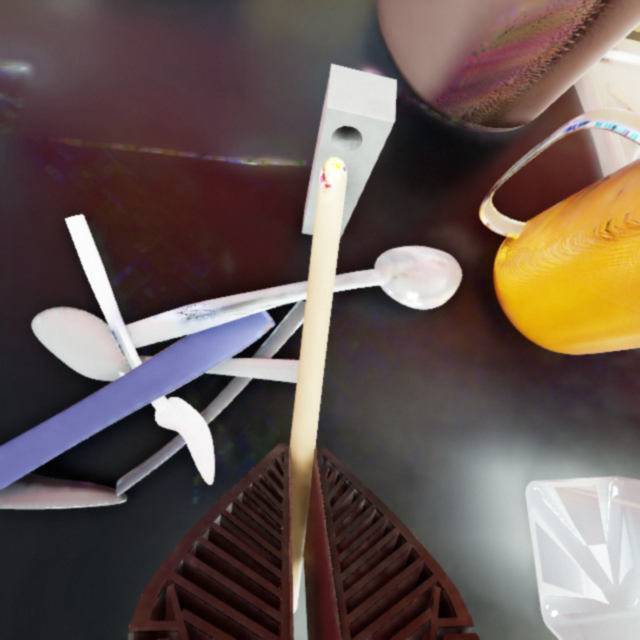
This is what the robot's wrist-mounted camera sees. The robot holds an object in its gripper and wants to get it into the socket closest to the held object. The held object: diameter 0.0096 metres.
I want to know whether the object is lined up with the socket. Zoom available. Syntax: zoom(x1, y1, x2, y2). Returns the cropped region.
zoom(230, 80, 420, 270)
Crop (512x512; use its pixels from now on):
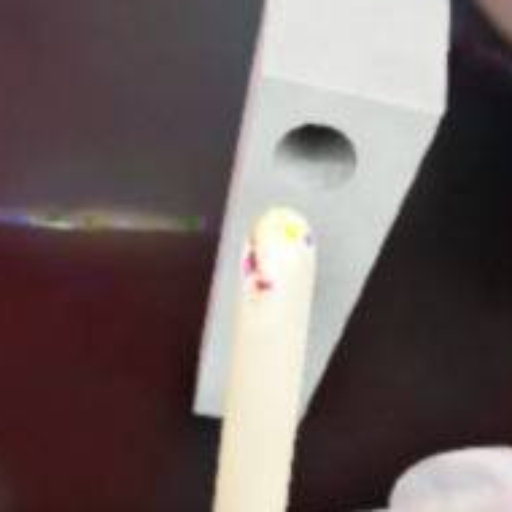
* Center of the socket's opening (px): (314, 160)
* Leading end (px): (282, 217)
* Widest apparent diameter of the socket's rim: 84 px
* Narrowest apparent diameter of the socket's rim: 69 px
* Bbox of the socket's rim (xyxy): [272, 124, 357, 193]
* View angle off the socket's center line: 45°
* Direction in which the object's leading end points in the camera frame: [0.11, -0.98, 0.17]
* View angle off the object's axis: 52°
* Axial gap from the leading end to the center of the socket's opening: 5.5 mm
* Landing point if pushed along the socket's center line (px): (286, 182)
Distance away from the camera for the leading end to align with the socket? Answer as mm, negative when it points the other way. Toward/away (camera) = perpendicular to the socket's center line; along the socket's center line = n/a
-3.9
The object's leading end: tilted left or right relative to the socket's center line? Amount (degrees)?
Right, 1°
